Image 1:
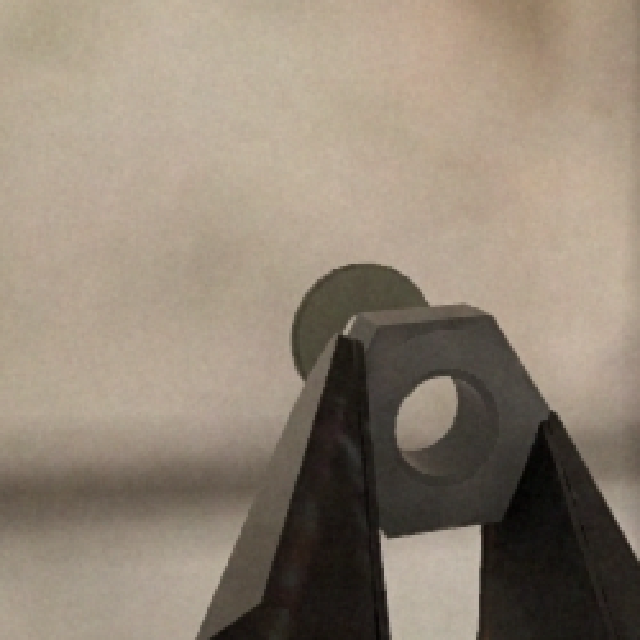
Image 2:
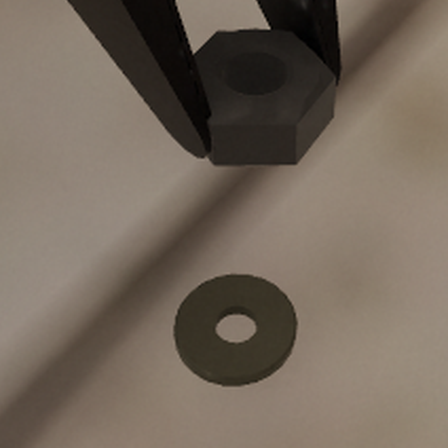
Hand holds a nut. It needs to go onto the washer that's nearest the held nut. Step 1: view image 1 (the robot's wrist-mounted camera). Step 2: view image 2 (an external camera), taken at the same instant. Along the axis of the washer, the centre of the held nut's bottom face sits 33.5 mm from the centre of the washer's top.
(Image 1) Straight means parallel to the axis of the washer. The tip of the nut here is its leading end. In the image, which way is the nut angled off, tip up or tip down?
Tip up
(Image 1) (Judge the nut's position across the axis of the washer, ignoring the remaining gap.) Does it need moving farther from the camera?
Yes.
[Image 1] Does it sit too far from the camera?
No.
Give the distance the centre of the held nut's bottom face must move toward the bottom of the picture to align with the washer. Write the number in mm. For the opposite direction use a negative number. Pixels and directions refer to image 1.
-4.4
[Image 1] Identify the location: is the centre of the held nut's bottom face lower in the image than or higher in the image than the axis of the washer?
lower
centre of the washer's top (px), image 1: x=367, y=338
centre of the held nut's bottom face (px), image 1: x=413, y=403
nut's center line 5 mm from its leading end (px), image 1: x=432, y=417
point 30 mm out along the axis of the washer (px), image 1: x=474, y=362
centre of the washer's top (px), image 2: x=236, y=324
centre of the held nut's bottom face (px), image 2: x=256, y=122
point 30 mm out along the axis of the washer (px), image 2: x=239, y=190
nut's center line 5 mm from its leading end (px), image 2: x=255, y=90
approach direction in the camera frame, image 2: [-0.18, 0.63, 0.76]
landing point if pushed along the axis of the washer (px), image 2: x=250, y=278
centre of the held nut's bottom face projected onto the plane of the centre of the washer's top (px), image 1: x=306, y=364
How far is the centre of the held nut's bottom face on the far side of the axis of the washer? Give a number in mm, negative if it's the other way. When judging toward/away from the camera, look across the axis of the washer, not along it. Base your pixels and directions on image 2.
7.0
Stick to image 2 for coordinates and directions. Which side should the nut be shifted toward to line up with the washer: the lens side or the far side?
the lens side
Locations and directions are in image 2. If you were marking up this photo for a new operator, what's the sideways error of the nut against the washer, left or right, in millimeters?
Right, 1.7 mm
